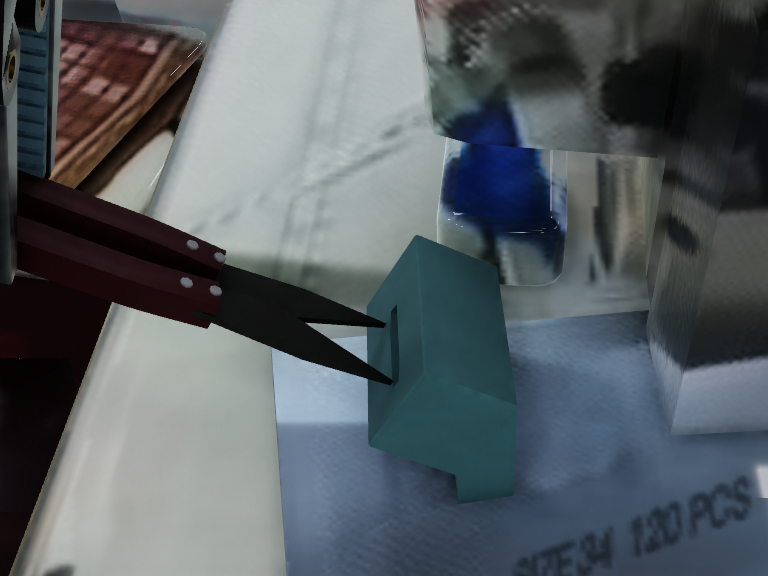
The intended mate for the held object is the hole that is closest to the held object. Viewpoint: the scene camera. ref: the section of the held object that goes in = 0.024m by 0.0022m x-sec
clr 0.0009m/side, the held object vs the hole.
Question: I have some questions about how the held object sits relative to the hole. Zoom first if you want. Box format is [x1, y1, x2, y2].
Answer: [20, 150, 440, 570]
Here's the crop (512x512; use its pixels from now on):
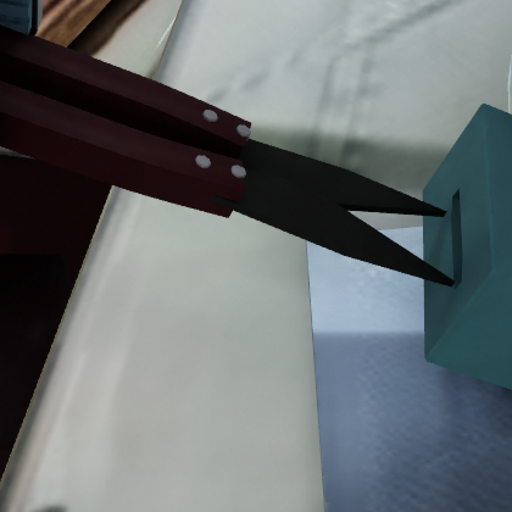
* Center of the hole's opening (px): (456, 237)
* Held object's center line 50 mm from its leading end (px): (206, 160)
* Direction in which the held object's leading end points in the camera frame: [0.89, 0.34, 0.31]
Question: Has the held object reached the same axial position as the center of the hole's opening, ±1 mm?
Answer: Yes
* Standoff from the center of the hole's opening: 0 mm
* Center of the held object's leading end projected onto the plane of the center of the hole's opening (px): (450, 248)
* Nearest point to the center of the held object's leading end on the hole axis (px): (455, 237)
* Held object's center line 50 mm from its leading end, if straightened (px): (207, 160)
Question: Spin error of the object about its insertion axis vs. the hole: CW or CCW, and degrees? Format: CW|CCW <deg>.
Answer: CCW 7
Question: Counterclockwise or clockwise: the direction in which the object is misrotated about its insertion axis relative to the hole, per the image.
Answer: counterclockwise
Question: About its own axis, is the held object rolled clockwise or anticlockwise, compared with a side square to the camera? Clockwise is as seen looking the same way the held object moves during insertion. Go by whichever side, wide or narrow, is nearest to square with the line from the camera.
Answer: Clockwise
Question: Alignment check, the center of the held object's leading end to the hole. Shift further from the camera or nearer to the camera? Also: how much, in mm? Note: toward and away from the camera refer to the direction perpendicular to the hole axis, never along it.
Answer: Nearer, 1 mm
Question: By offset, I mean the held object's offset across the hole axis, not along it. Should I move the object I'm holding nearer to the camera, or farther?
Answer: I should move it nearer.
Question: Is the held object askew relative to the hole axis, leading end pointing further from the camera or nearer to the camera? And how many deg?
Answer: Nearer, 1 degree
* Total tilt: 1 degree
